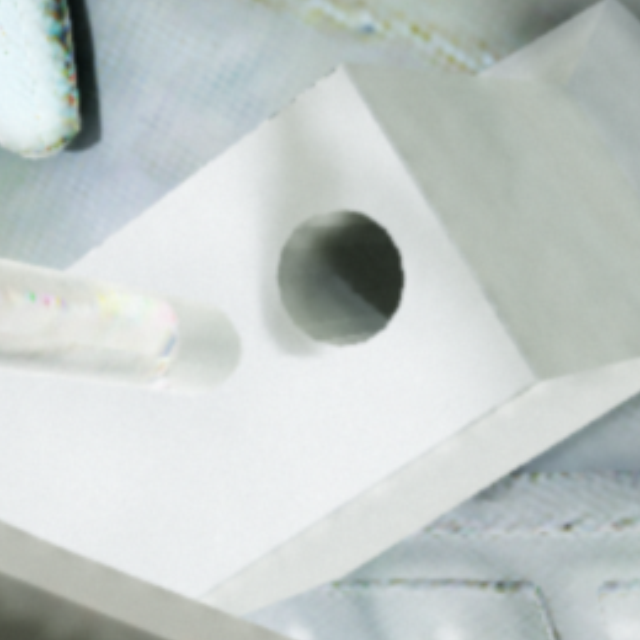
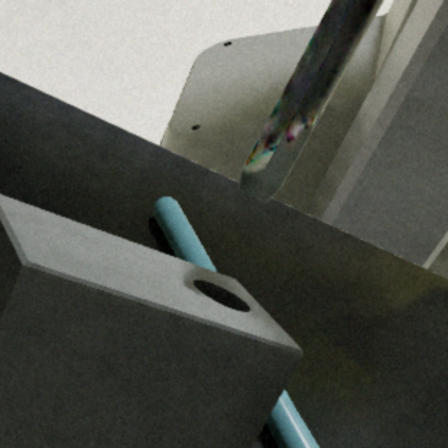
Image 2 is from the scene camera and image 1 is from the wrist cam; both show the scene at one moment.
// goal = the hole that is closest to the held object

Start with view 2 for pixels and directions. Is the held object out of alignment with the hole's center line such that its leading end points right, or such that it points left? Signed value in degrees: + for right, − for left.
-2
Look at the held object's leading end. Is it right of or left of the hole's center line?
Left
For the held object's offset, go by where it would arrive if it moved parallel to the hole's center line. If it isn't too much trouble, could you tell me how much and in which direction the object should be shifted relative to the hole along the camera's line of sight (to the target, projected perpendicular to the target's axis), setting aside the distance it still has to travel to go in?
4.4 mm away from the camera
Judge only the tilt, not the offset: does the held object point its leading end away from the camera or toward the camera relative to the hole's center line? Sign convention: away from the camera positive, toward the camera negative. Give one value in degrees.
-8
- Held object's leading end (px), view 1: (212, 350)
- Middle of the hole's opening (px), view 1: (339, 277)
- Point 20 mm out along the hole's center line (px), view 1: (224, 289)
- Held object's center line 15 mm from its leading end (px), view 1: (116, 334)
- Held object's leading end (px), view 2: (251, 196)
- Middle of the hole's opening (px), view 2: (221, 295)
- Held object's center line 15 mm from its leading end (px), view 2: (302, 103)
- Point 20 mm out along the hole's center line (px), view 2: (279, 181)
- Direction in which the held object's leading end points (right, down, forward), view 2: [-0.47, 0.85, 0.23]
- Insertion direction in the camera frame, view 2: [-0.43, 0.83, 0.36]
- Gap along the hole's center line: 16.7 mm
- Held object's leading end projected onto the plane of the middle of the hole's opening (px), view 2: (203, 293)
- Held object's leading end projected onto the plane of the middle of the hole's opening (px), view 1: (309, 336)
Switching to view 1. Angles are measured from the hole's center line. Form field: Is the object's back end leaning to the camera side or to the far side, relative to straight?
The back end leans 3° to the camera side.
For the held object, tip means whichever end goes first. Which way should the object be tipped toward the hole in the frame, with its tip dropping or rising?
rising
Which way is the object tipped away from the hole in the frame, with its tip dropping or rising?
dropping
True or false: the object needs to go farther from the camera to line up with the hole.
False
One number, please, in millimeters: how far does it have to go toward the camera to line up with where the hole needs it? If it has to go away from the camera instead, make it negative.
+3.1 mm
